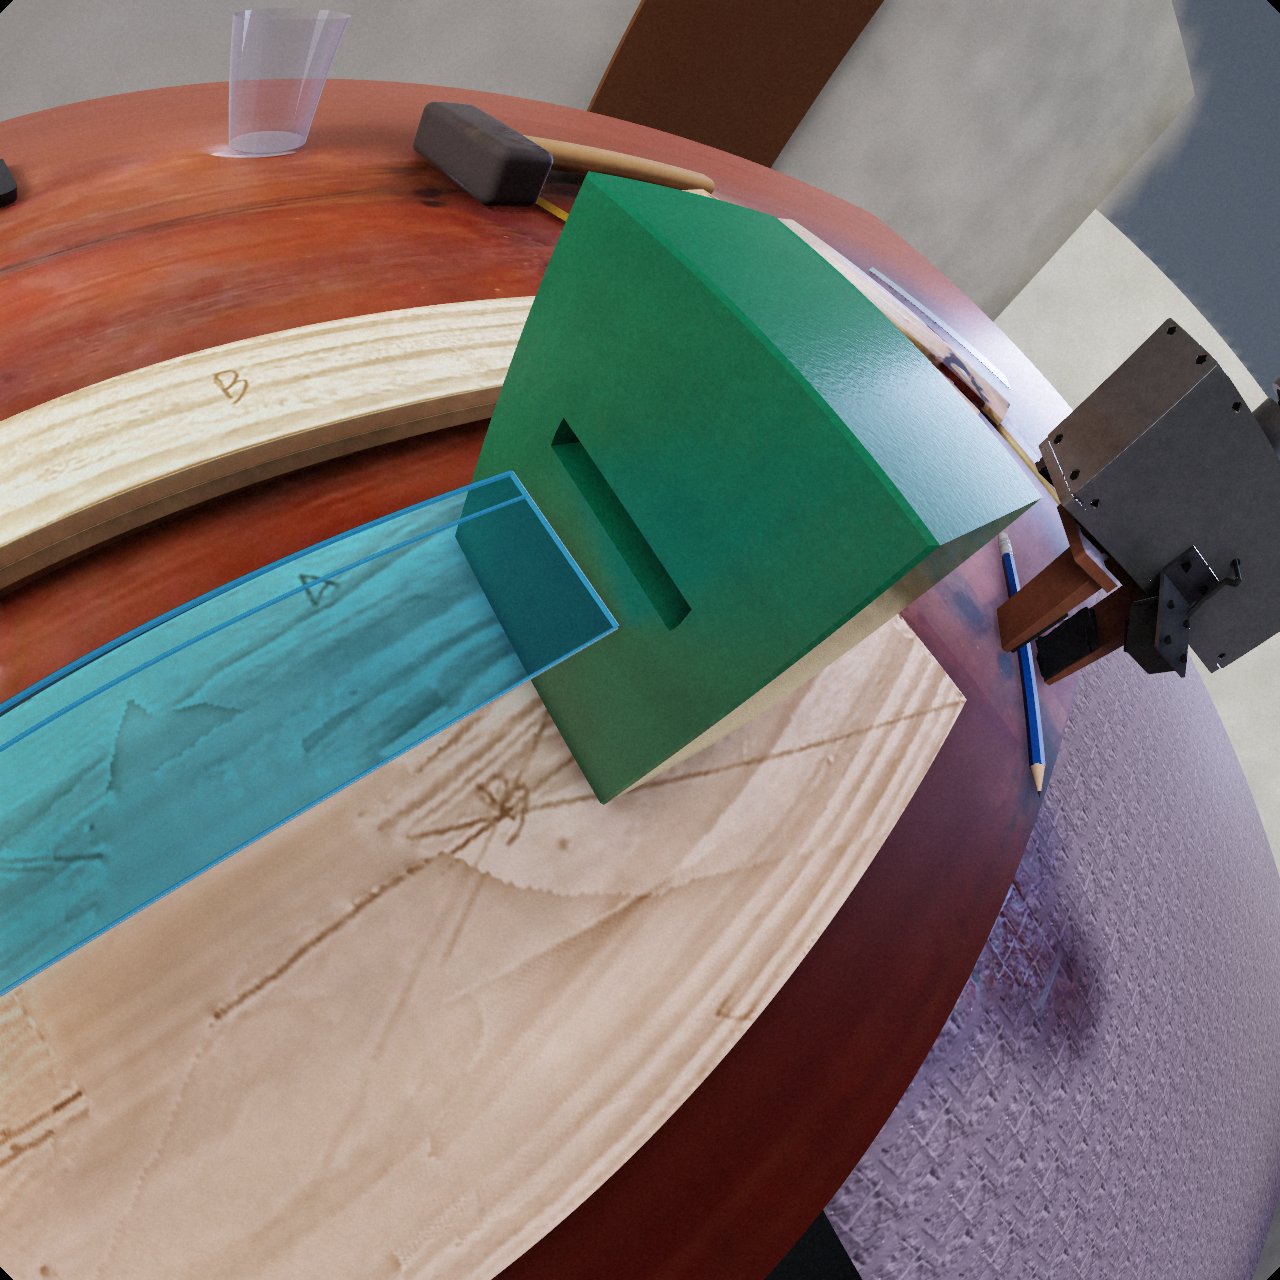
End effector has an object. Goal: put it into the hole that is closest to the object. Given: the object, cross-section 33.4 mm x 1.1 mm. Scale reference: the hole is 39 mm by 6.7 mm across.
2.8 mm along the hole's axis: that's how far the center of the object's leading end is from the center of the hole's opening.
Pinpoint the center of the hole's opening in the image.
(613, 518)
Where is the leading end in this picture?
(564, 545)
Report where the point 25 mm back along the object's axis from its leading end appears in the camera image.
(434, 604)
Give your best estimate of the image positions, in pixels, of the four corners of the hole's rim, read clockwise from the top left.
(562, 416), (692, 610), (670, 633), (550, 444)
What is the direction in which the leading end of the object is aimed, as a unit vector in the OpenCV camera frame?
[0.69, -0.42, 0.59]
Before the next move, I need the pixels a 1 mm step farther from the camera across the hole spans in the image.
3.9
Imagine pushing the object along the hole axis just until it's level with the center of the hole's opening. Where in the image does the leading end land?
(577, 541)
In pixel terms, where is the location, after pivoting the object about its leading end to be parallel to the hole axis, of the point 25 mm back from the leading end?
(424, 583)
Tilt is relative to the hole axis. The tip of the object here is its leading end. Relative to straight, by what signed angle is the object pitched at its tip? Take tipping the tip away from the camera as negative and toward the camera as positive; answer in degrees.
-2.8°
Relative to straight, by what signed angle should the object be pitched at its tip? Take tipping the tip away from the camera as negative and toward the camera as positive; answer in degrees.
+2.8°
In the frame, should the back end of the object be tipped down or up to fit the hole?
up
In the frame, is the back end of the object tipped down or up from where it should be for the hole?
down
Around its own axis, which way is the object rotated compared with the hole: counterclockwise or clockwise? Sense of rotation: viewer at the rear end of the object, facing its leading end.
Clockwise
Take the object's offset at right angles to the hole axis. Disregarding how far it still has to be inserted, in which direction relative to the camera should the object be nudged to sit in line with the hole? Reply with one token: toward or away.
toward
